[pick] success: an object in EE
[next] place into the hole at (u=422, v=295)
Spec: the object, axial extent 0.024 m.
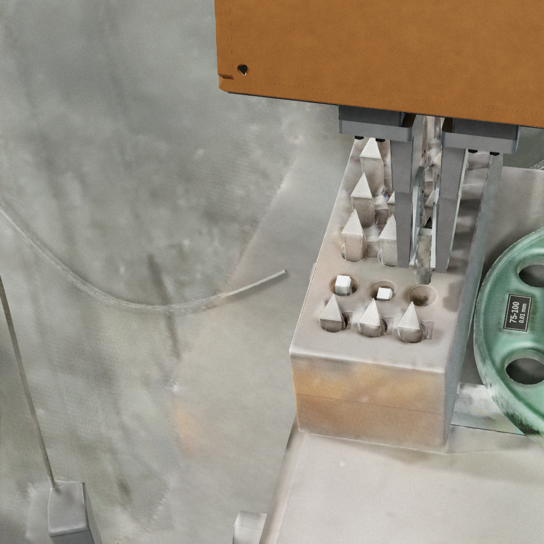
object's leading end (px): [423, 280]
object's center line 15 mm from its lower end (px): [426, 250]
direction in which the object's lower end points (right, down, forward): [0.01, 0.82, 0.57]
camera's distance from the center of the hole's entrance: 60.0 cm
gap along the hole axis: 16 mm
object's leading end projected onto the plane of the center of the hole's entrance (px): [423, 305]
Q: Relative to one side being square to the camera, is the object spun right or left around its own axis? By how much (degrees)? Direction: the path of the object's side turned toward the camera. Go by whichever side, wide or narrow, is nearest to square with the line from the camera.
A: left, 5 degrees
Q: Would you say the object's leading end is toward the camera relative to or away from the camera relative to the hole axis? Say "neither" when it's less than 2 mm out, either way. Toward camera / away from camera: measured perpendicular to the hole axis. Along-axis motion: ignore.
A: toward
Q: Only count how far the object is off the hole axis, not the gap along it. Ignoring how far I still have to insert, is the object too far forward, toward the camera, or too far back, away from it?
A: It's too far forward.
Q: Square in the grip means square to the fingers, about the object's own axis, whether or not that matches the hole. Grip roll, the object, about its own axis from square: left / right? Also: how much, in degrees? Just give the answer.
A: right, 2 degrees
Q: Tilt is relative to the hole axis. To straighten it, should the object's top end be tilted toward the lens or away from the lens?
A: Toward the lens, 12 degrees.
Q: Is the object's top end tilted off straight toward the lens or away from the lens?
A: Away from the lens, 12 degrees.
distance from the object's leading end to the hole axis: 6 mm
